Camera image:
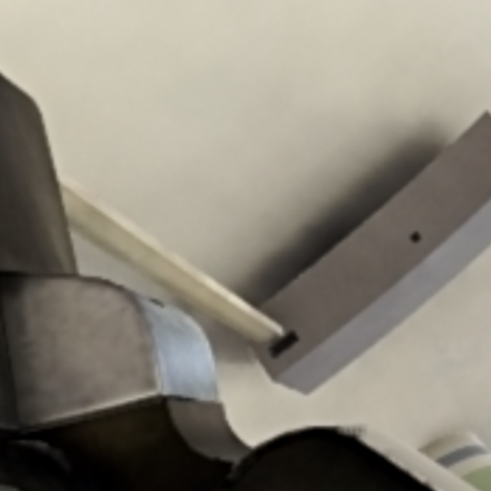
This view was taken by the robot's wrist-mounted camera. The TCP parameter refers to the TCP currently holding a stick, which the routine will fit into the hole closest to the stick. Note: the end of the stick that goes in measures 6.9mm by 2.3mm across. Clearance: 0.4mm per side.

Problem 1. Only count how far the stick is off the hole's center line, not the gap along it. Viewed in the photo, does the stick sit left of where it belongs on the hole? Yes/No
Yes

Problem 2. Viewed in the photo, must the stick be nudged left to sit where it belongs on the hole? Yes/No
No

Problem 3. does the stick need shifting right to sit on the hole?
yes

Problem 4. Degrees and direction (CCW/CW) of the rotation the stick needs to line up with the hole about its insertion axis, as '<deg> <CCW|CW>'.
21 CCW

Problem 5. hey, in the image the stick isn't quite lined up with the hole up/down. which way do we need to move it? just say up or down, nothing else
down

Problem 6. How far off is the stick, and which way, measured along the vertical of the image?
2.9 mm toward the top
